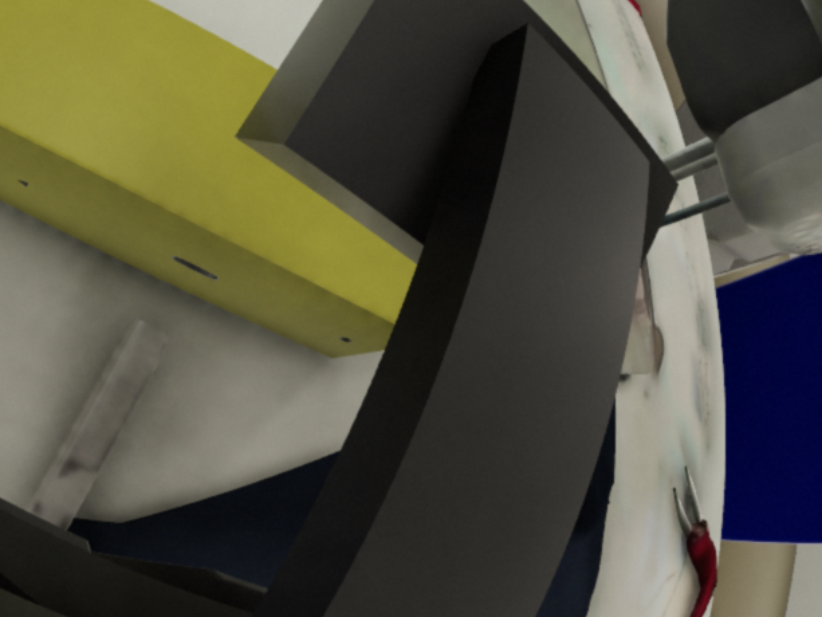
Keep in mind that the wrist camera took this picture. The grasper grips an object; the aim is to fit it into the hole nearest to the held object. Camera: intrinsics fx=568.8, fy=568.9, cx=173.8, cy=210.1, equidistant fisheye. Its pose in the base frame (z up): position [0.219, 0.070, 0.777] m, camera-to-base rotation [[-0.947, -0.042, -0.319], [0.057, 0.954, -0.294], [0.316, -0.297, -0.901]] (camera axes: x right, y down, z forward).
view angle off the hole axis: 71°

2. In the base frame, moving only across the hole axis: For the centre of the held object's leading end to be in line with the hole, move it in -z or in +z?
+z
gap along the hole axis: 18.2 mm

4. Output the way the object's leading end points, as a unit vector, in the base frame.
[-0.51, -0.86, 0.07]
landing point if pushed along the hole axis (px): (177, 264)

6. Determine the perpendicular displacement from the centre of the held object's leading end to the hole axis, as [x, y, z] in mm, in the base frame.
[-3.5, 1.7, 3.7]
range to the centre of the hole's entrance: 14.9 cm
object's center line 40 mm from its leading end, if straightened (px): (92, 472)

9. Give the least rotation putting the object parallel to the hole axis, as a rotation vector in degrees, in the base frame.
[3, -2, 5]
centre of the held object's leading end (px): (152, 327)
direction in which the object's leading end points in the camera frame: [0.46, -0.82, 0.35]
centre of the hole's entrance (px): (195, 268)
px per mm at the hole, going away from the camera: 1.3
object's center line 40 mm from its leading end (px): (77, 464)

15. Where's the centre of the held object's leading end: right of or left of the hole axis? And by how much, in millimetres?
left, 4.6 mm

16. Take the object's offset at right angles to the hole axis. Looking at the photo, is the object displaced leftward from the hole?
Yes

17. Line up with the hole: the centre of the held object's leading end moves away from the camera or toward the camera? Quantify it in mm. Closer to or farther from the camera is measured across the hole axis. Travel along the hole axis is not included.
toward, 2.7 mm

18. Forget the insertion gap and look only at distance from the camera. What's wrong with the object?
Too far from the camera.

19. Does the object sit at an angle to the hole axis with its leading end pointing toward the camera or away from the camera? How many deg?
toward, 2°

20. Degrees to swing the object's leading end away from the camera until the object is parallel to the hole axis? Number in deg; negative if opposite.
+2

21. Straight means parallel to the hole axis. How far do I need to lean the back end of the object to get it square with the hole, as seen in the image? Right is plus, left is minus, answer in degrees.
6°

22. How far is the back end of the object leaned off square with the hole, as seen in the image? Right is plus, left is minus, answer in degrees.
-6°
